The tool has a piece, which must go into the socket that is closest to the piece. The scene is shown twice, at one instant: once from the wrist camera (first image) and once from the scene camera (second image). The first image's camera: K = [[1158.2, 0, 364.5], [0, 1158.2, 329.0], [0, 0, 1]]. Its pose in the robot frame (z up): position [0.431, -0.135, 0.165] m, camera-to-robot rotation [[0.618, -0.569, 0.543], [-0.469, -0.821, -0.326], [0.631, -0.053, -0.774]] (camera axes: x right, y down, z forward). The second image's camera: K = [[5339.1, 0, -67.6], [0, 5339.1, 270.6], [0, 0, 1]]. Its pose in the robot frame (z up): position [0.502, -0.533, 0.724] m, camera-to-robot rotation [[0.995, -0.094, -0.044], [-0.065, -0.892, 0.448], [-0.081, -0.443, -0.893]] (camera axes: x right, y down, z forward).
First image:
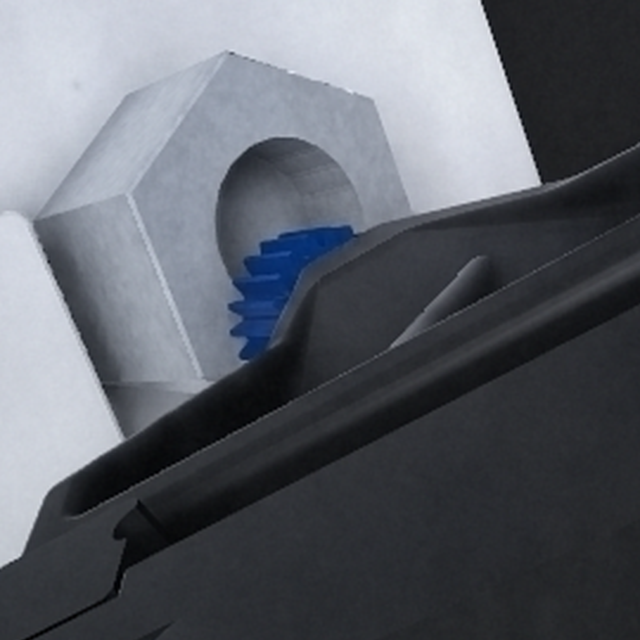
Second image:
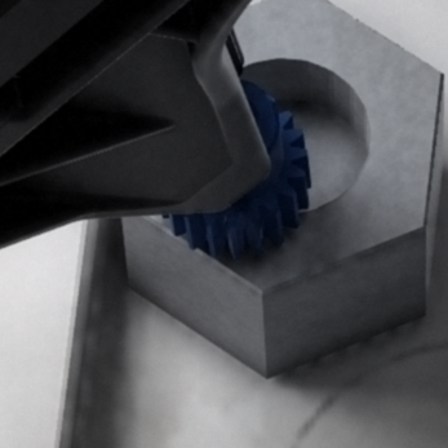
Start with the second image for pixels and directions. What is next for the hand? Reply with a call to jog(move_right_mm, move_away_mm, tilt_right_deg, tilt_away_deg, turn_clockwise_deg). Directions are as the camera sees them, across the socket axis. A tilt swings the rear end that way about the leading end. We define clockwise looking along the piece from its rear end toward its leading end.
jog(7.4, 9.4, 2, 1, 0)
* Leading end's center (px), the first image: (297, 313)
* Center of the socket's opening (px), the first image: (294, 229)
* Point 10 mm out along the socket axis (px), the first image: (338, 219)
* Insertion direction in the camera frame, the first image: [-0.63, 0.05, 0.77]
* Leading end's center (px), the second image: (234, 190)
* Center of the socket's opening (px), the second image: (282, 135)
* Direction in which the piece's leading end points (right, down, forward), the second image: [0.11, 0.42, 0.90]
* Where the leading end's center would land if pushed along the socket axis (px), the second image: (234, 196)
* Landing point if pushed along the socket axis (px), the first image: (289, 314)
